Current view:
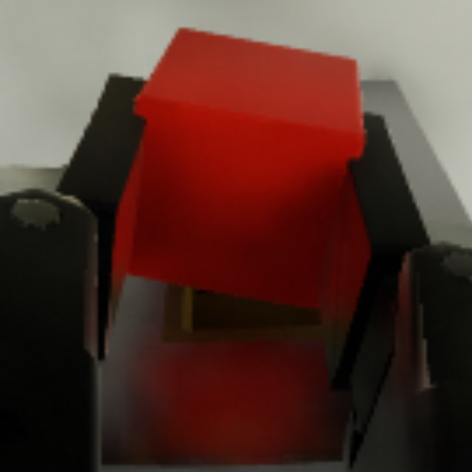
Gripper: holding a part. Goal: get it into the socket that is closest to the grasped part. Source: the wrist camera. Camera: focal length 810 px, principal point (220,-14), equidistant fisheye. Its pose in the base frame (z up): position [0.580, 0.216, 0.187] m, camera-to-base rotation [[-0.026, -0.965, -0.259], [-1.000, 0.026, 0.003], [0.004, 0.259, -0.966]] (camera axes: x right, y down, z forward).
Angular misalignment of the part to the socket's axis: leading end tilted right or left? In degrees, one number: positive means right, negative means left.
-10
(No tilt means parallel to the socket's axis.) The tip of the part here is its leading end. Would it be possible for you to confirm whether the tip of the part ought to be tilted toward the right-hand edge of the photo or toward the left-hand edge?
It ought to be tilted toward the right-hand edge.
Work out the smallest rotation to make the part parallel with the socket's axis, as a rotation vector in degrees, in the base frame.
[0, 0, 10]
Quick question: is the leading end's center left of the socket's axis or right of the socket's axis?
left
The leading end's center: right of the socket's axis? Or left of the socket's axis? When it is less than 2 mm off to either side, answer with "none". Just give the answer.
left
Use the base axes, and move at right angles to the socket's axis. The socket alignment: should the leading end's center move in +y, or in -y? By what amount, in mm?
-y, 8.0 mm
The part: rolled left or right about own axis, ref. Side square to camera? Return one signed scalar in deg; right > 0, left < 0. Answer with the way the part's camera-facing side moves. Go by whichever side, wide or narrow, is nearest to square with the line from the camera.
-1
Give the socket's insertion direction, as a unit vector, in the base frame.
[-1.00, 0.00, 0.00]
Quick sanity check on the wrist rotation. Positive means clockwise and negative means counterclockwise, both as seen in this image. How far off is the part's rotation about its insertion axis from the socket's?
7°
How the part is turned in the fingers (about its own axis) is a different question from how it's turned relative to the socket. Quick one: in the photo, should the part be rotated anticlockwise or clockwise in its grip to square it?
It should be rotated anticlockwise in its grip.
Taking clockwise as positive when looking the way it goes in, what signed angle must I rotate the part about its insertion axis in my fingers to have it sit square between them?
-6°
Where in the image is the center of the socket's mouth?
(281,265)
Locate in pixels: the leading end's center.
(230,239)
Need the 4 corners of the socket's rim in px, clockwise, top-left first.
(188,217), (360,211), (393,321), (181,330)
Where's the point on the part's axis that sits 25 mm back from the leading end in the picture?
(257,95)
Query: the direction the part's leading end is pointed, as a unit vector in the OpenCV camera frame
[-0.15, 0.95, 0.26]
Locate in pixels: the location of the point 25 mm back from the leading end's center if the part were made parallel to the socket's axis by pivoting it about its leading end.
(226,93)
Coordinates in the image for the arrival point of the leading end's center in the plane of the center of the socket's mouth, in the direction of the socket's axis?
(231,267)
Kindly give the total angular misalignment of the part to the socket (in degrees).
10°
